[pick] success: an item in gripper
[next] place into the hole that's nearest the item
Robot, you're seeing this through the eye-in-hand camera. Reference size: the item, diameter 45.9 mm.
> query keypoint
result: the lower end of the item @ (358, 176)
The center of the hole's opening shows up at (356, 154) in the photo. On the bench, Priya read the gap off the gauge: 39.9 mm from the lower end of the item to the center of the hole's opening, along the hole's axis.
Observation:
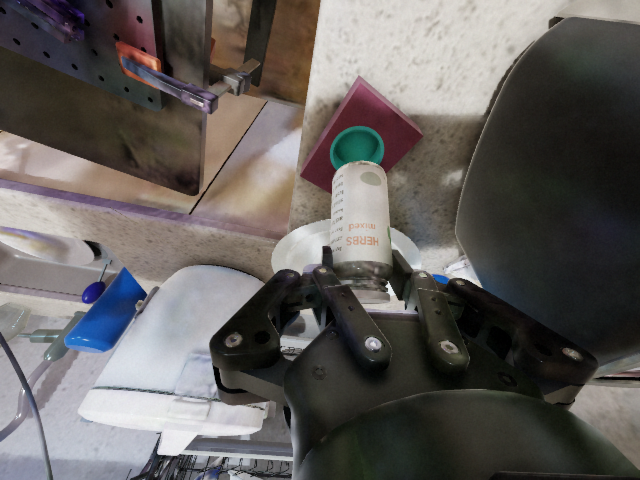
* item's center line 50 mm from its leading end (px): (359, 229)
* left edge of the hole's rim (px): (333, 157)
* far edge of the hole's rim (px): (358, 174)
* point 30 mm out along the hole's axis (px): (357, 170)
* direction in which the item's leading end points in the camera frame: [0.05, -0.93, 0.36]
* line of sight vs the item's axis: 52.9 degrees
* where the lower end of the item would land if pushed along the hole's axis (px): (356, 154)
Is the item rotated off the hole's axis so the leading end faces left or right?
right
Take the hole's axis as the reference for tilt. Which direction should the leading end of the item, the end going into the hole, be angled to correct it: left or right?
left
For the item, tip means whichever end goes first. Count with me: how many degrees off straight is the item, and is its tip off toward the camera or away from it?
20.1 degrees, toward the camera.
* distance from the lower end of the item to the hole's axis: 0.7 mm
